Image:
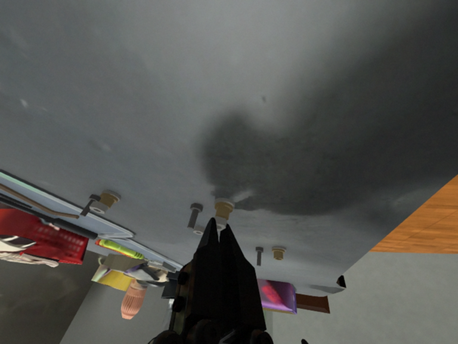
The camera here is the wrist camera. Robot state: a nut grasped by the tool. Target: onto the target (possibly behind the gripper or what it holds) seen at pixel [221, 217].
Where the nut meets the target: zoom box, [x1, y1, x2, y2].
[170, 170, 270, 270]
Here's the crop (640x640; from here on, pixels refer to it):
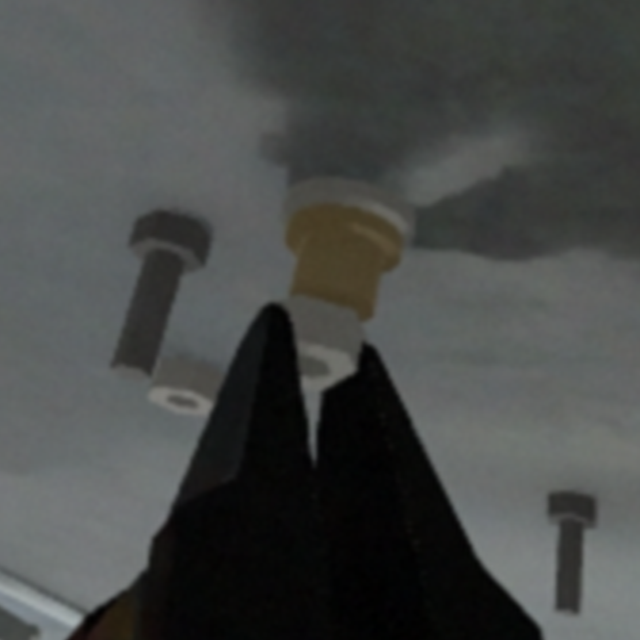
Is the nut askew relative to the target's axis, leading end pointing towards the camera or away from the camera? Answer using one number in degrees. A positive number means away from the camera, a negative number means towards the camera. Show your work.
If it were straight, the nut would be seen about 68° from end-on
It's seen about 64° from end-on
Its rear end leans 68 - 64 = 4° towards the camera, so its leading end points away from the camera
Answer: 4
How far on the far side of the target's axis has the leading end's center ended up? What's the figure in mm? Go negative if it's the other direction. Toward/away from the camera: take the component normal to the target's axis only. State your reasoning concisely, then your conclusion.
Leading end at [313, 323], target at [331, 305]
Gap along the axis ≈ 2.5 mm
Pushed straight on, it lands at [318, 302]
Its miss has a component of 0.4 px towards the camera
Scale that way ≈ 3.57 px/mm
Offset = 0.4 / 3.57 = 0.1 mm
Answer: -0.1
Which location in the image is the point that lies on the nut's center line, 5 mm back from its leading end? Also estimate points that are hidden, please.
[305, 366]
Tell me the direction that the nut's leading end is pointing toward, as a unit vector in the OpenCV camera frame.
[0.14, -0.72, 0.68]
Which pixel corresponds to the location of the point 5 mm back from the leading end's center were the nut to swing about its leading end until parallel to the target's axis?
[304, 367]
